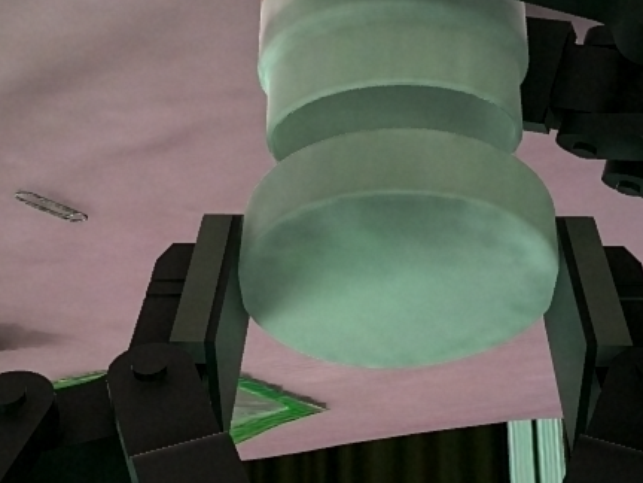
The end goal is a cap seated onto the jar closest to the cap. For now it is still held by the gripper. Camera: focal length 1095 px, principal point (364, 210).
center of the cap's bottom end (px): (399, 226)
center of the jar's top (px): (395, 144)
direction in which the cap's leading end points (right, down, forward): [0.00, -0.80, 0.60]
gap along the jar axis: 14.9 mm
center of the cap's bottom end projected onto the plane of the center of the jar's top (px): (396, 149)
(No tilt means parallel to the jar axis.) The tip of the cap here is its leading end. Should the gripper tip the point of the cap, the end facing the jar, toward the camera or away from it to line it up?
Toward the camera
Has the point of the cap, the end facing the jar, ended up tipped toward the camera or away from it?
Away from it
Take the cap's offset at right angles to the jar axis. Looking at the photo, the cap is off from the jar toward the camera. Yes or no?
No
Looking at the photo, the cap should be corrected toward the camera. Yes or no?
Yes
